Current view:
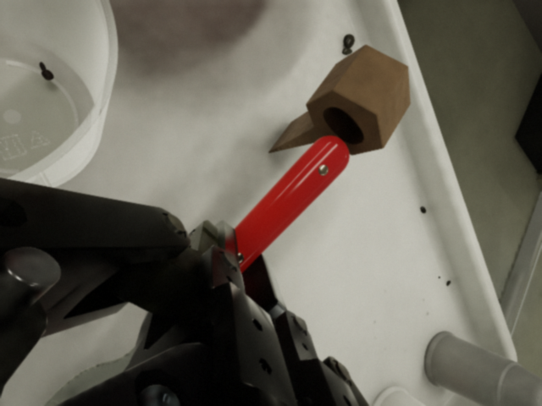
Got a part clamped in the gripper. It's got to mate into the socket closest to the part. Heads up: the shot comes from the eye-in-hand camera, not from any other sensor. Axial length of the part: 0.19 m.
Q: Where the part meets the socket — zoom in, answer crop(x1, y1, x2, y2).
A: crop(190, 60, 410, 280)
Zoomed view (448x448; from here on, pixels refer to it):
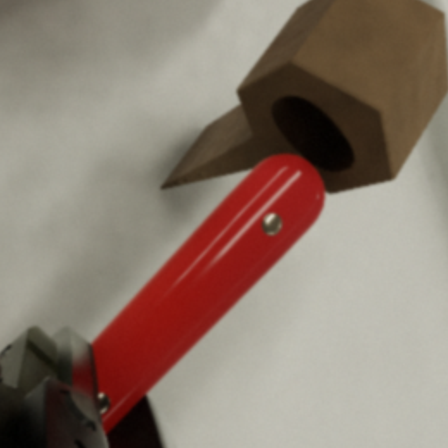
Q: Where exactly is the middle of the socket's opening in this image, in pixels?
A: (312, 135)
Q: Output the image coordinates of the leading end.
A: (311, 168)
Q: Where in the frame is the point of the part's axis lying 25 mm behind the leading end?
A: (231, 251)
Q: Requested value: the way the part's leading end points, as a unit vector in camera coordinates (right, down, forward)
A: [0.69, -0.71, 0.12]
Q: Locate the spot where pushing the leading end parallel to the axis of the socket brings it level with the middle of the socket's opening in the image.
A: (319, 156)
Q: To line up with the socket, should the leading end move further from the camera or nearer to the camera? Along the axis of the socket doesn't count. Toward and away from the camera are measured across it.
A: nearer
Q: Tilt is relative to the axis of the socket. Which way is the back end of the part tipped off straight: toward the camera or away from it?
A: The back end is tipped away from the camera.
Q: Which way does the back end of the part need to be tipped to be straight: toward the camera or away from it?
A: The back end needs to be tipped toward the camera.
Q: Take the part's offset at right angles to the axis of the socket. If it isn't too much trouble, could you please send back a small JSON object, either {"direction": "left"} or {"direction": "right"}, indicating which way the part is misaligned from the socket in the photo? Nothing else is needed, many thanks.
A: {"direction": "right"}
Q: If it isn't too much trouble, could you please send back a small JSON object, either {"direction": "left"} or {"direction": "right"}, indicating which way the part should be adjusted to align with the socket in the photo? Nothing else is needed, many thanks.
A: {"direction": "left"}
